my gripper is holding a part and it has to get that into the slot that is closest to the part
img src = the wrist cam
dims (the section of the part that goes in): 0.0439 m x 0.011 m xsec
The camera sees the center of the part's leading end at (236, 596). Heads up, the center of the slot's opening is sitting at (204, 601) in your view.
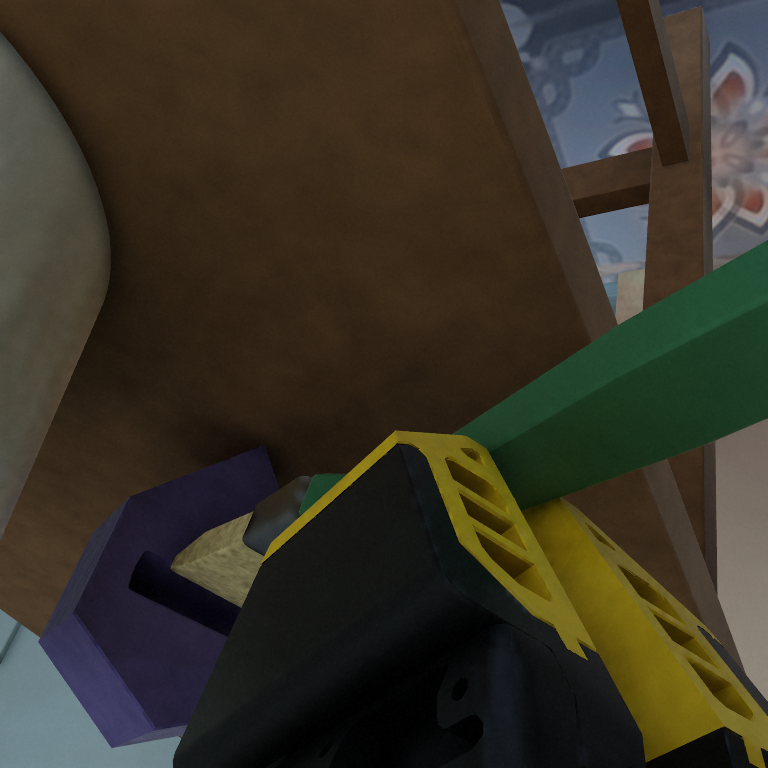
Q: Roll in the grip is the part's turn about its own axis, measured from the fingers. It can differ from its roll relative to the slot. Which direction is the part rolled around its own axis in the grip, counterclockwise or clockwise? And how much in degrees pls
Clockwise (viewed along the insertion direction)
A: 1.9 degrees clockwise

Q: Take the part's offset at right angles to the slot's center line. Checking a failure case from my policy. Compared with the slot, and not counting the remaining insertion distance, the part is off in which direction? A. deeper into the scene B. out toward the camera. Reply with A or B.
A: A

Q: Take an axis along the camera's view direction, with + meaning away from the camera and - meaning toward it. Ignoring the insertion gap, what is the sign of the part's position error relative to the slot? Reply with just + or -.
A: +

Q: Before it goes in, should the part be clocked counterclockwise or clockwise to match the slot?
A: counterclockwise

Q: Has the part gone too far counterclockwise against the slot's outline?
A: No

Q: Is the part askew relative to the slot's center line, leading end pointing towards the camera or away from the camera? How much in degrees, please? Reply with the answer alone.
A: 3.1 degrees away

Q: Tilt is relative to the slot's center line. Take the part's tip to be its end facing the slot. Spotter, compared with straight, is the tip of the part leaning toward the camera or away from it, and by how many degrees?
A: Away from the camera, 3.1°

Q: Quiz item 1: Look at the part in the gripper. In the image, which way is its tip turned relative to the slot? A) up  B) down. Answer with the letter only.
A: A

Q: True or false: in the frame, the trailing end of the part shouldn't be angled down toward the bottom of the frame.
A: True
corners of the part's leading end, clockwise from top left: (176, 553), (300, 621), (293, 637), (168, 569)
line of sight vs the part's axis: 26.5 degrees
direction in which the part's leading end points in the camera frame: [-0.54, 0.38, 0.75]
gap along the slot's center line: 0.3 cm
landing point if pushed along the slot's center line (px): (231, 598)
